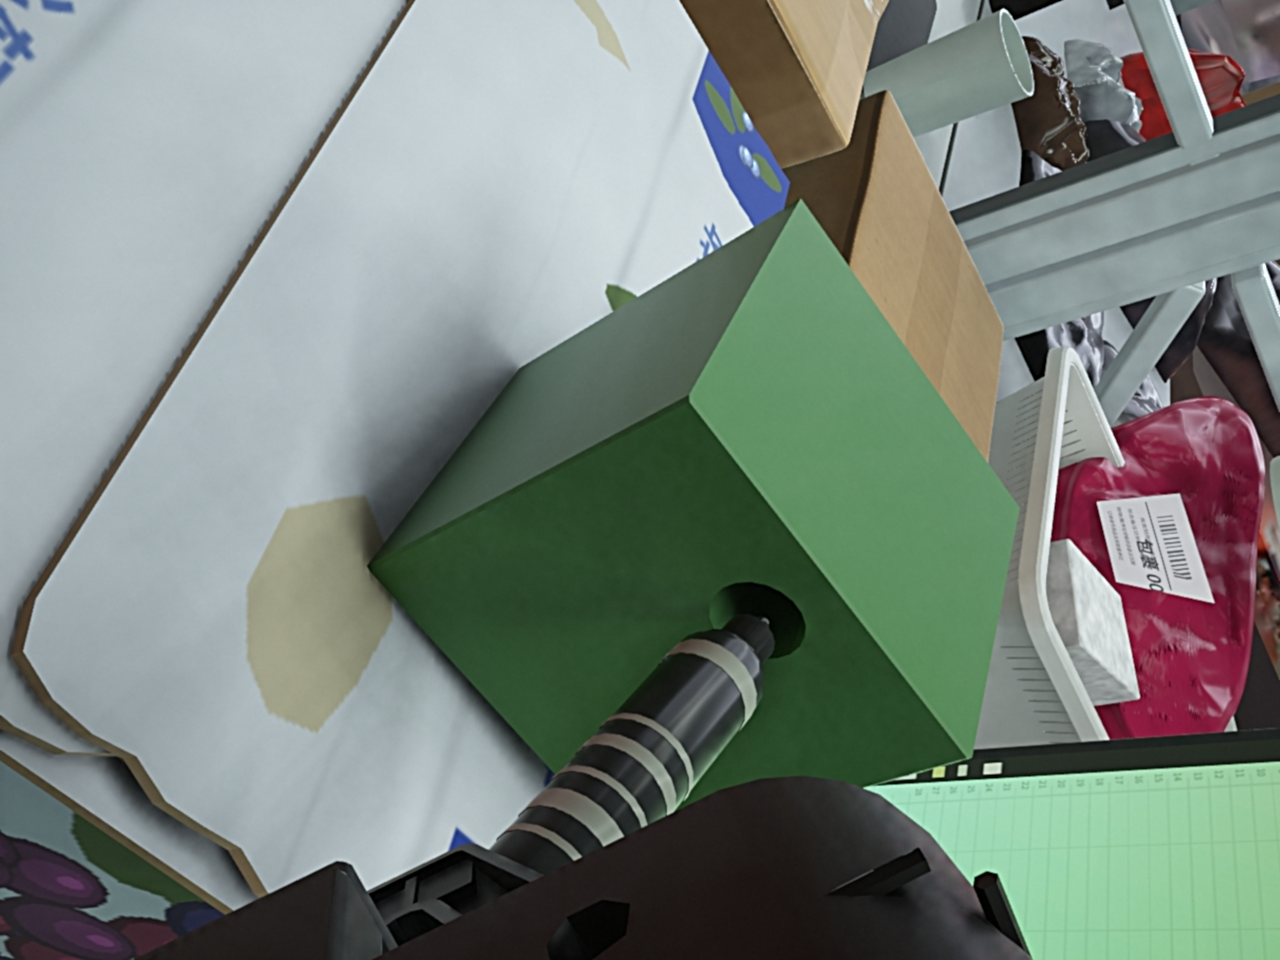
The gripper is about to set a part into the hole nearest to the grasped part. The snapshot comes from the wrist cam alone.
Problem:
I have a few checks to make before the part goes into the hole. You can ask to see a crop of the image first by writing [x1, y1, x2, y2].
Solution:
[560, 540, 940, 920]
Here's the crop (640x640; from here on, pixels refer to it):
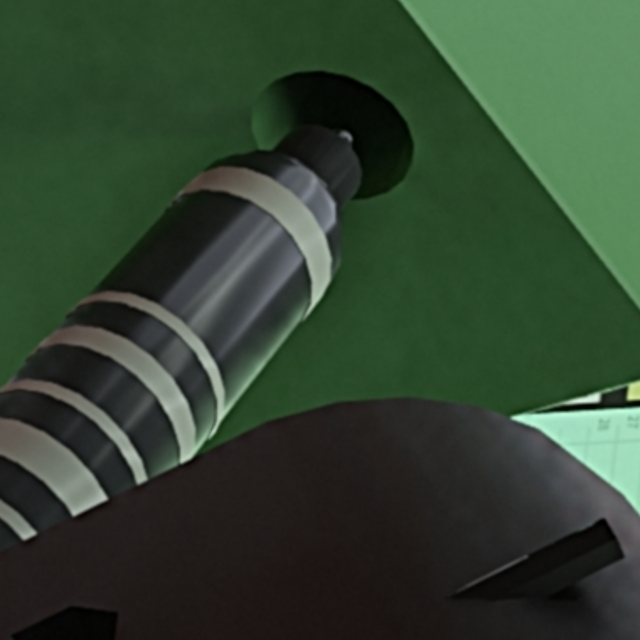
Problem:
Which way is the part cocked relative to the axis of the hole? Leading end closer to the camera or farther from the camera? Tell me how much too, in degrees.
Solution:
2° farther
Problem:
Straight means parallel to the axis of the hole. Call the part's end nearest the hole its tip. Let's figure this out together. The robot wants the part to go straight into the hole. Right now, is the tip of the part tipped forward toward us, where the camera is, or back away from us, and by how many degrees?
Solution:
Back away from us, 2 degrees.
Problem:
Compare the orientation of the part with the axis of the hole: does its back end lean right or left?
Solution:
Left
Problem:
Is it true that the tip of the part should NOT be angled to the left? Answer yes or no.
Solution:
no
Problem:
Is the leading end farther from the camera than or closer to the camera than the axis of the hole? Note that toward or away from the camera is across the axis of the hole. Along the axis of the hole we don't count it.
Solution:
Closer
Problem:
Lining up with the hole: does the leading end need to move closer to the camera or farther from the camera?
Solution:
Farther
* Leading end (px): (344, 135)
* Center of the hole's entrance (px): (331, 136)
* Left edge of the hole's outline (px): (253, 104)
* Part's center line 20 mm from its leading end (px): (221, 278)
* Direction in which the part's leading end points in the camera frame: [0.51, -0.44, 0.74]
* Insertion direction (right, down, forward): [0.32, -0.56, 0.76]
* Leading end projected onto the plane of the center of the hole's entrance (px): (350, 119)
